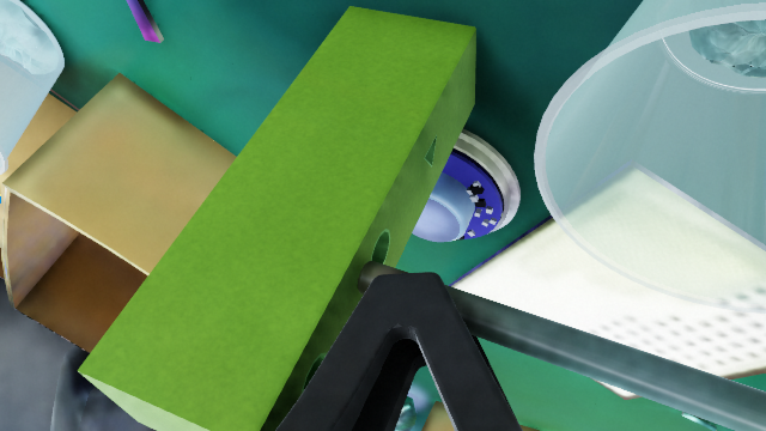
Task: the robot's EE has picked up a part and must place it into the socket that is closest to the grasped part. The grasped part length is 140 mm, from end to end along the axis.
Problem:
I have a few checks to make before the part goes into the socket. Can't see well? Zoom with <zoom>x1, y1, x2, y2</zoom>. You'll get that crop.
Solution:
<zoom>280, 200, 430, 350</zoom>
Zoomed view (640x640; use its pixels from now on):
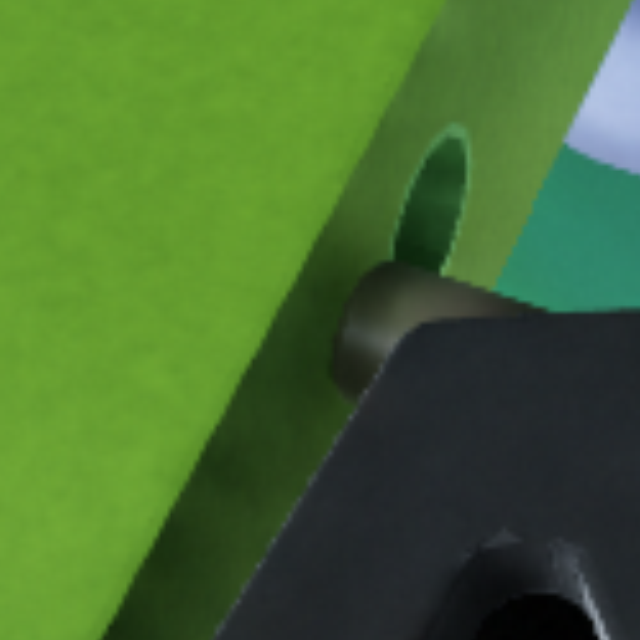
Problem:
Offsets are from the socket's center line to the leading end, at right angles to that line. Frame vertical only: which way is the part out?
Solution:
Toward the bottom
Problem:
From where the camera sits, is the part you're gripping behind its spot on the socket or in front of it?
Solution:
In front
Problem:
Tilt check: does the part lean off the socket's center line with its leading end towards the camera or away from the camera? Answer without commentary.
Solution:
away
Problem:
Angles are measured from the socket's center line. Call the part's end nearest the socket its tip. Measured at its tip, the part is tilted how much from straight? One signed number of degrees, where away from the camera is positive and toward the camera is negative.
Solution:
+6°
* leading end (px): (361, 327)
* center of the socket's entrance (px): (429, 224)
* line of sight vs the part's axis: 66°
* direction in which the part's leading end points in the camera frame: [-0.87, -0.26, 0.42]
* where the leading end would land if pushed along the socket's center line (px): (342, 321)
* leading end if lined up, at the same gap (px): (447, 229)
